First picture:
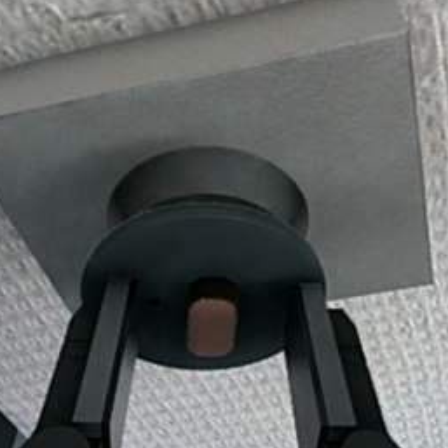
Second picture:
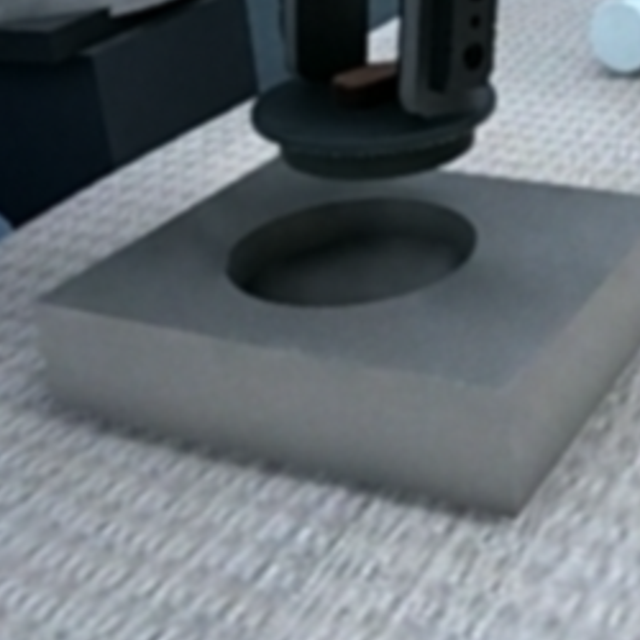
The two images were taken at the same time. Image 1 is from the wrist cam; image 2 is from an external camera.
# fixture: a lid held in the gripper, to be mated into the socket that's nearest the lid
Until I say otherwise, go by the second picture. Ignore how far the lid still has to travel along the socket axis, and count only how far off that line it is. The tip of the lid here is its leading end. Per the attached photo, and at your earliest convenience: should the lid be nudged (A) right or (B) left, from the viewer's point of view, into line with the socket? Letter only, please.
B
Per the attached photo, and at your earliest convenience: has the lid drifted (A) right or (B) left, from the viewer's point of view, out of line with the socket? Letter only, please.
A
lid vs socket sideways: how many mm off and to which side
9.4 mm, right
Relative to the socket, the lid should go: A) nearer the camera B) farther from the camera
A
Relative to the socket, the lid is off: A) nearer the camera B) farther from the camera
B
